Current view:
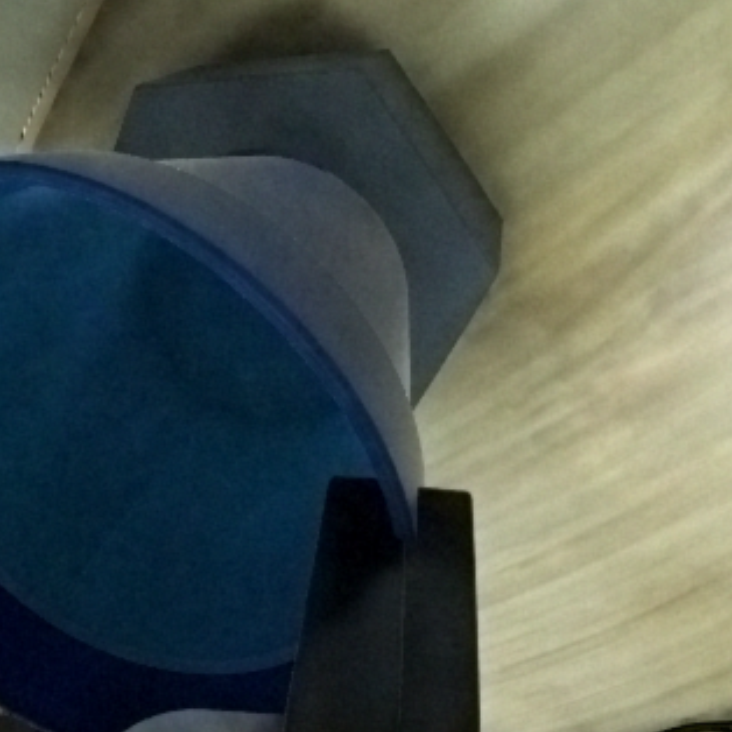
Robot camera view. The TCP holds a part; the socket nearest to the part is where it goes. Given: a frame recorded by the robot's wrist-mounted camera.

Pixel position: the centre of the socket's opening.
(266, 274)

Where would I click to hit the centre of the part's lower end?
(269, 295)

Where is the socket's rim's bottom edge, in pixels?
(269, 383)

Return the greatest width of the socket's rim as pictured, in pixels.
254

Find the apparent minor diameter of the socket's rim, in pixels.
220

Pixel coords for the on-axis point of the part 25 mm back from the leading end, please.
(226, 340)

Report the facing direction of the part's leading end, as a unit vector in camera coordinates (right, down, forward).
[0.23, -0.17, 0.96]

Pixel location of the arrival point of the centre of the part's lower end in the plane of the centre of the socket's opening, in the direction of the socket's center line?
(310, 240)

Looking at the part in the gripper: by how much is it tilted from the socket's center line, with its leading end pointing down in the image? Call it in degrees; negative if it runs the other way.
7

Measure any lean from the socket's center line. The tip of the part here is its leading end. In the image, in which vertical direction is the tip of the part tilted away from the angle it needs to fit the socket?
Down

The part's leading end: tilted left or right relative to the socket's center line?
left

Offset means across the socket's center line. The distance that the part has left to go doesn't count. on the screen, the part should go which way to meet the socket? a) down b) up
a

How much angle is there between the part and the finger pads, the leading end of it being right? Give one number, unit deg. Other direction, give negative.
6

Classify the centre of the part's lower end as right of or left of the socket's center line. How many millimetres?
11 mm right
